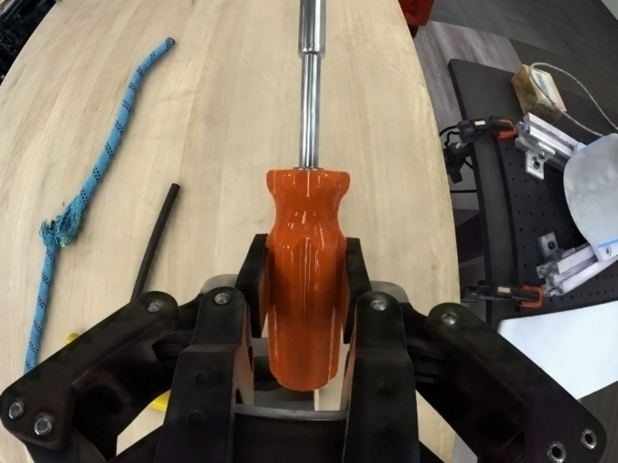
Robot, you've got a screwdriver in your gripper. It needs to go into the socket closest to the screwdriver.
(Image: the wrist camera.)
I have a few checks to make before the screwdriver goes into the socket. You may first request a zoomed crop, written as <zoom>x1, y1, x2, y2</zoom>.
<zoom>160, 103, 520, 463</zoom>
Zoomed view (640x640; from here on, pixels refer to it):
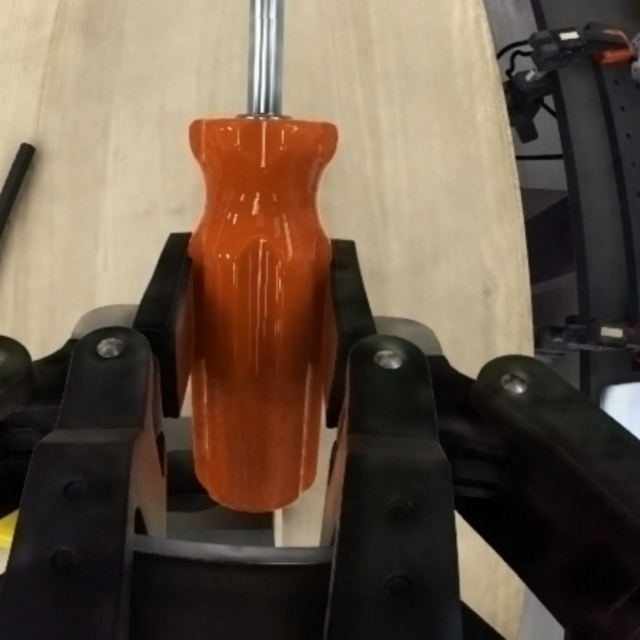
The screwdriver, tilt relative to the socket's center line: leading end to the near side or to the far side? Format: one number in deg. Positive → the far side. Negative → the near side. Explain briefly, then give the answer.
Leading end at (255,482)
50 mm back along its center line: (259,292)
If it were straight, that would be at (241,290)
The difference has a component of 2.2 px to the near side
At about 1.41 px/mm, that's 2.2 / 1.41 = 1.6 mm
Its tail end leans asin(1.6 / 50) = 2° that way, so its leading end points to the far side
=> +2
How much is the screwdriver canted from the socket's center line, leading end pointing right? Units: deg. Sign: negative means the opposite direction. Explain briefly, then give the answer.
Leading end at (255,482)
50 mm back along its center line: (259,292)
If it were straight, that would be at (241,290)
The difference has a component of 17.0 px right
At about 4.73 px/mm, that's 17.0 / 4.73 = 3.6 mm
Its tail end leans asin(3.6 / 50) = 4° that way, so its leading end points left
=> -4
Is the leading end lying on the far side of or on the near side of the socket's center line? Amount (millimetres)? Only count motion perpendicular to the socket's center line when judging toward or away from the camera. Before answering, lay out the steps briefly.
Leading end at (255,482), socket at (184,478)
Gap along the axis ≈ 6.6 mm
Pushed straight in, it lands at (257,501)
Its miss has a component of 30.3 px to the near side
Scale that way ≈ 2.25 px/mm
Offset = 30.3 / 2.25 = 13.5 mm
=> near side, 13.5 mm
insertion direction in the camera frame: [0.05, 0.98, 0.17]
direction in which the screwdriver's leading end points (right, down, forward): [-0.02, 0.98, 0.19]
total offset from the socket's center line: 22.5 mm
